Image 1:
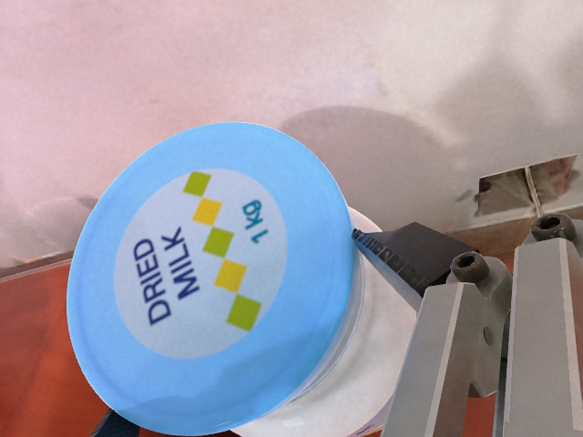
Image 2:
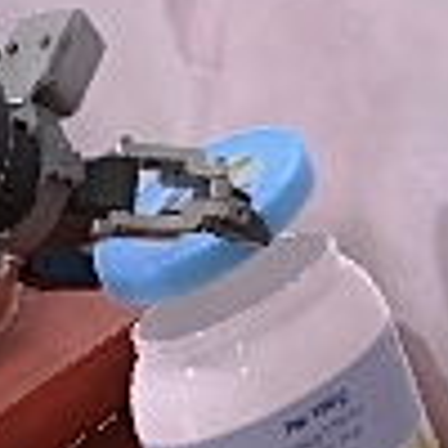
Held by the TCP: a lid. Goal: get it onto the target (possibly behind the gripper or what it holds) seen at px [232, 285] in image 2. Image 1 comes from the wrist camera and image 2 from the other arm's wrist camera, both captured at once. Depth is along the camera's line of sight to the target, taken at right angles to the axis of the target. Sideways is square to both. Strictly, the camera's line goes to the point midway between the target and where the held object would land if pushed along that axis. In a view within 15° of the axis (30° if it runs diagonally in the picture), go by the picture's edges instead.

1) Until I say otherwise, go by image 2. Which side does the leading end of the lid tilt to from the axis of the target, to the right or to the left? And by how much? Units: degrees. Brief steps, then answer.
Leading end at (210, 226)
10 mm back along its center line: (202, 210)
If it were straight, that would be at (203, 208)
The difference has a component of 1.7 px to the left
At about 2.07 px/mm, that's 1.7 / 2.07 = 0.8 mm
Its rear end leans asin(0.8 / 10) = 5° that way, so its leading end points to the right
Final answer: 5° right

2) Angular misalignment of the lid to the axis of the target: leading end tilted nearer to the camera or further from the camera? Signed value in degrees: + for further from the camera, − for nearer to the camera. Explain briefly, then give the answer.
If it were straight, the lid would be seen about 77° from end-on
It's seen about 67° from end-on
Its rear end leans 77 - 67 = 10° nearer to the camera, so its leading end points further from the camera
Final answer: 10

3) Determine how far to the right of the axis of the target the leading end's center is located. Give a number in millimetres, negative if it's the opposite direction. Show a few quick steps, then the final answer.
Leading end at (210, 226), target at (232, 285)
Gap along the axis ≈ 31.8 mm
Pushed straight on, it lands at (230, 286)
Its miss has a component of 1.1 px to the left
Scale that way ≈ 2.04 px/mm
Offset = 1.1 / 2.04 = 0.5 mm
Final answer: -0.5

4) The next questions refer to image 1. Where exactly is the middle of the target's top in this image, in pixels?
(254, 285)

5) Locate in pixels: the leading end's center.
(215, 263)

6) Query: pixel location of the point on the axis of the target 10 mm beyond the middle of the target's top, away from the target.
(243, 279)

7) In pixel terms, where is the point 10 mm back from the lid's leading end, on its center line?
(203, 258)

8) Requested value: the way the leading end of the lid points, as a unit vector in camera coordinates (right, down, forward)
[0.28, 0.34, 0.90]

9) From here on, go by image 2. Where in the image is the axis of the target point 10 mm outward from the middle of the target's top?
(225, 267)

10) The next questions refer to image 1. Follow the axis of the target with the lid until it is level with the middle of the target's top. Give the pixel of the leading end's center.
(253, 286)
